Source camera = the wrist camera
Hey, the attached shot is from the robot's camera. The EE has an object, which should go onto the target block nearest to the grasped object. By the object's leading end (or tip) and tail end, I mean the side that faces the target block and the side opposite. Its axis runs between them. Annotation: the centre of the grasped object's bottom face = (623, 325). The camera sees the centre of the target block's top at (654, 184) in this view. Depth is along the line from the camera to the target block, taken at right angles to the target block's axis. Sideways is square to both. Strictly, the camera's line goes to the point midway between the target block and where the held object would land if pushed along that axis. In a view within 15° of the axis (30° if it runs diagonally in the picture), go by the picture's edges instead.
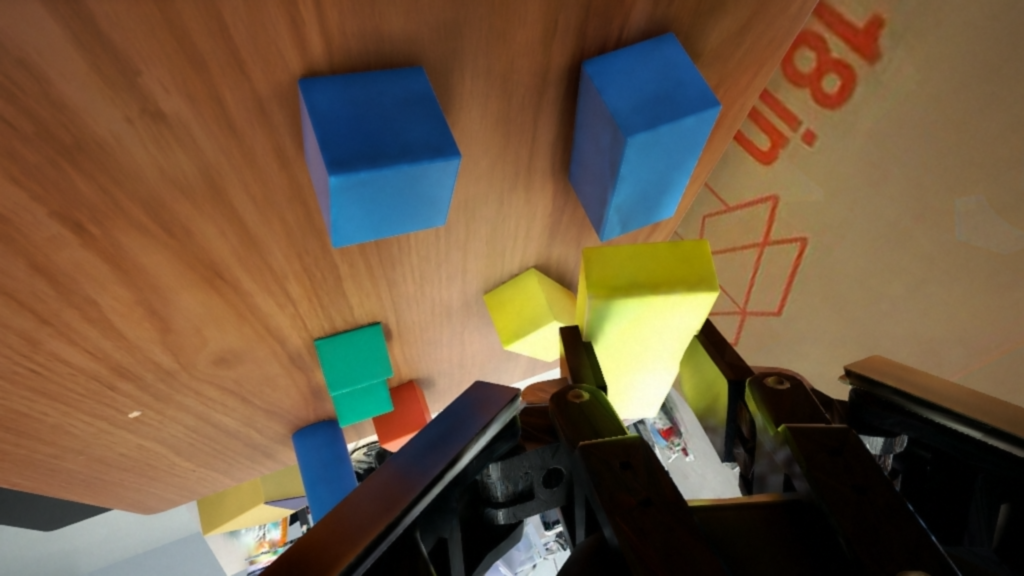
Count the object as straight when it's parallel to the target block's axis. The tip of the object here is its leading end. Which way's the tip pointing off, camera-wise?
Away from the camera.
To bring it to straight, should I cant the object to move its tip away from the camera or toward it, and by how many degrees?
Tip toward the camera, 13°
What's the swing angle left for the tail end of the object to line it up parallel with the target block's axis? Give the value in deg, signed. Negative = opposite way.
-15
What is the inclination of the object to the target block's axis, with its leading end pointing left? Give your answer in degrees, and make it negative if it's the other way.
-15
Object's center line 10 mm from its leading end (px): (628, 357)
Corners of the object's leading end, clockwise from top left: (581, 245), (708, 236), (649, 377), (568, 383)
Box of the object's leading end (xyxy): [568, 236, 708, 383]
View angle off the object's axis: 65 degrees
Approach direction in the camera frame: [-0.37, -0.85, 0.37]
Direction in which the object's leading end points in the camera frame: [-0.06, -0.87, 0.49]
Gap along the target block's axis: 36 mm
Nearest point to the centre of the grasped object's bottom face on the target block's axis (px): (710, 282)
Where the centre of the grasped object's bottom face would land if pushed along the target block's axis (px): (574, 227)
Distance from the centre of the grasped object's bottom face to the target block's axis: 28 mm
